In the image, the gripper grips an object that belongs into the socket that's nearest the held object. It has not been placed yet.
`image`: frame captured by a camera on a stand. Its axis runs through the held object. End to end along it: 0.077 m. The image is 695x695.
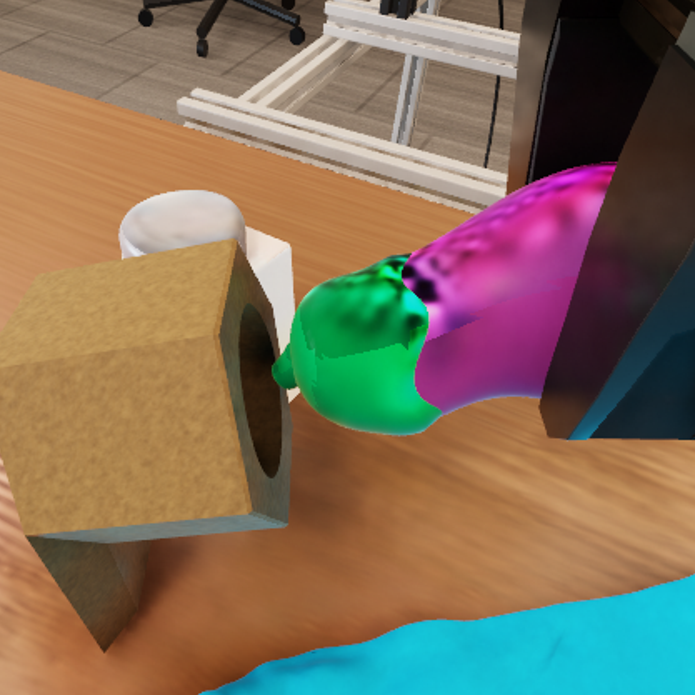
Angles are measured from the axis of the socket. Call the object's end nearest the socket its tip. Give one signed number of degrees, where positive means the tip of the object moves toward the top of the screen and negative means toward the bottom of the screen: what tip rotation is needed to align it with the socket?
4
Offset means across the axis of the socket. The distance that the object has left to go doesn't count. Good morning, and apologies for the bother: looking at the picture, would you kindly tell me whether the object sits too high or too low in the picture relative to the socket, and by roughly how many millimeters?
Too high, by 2.3 mm
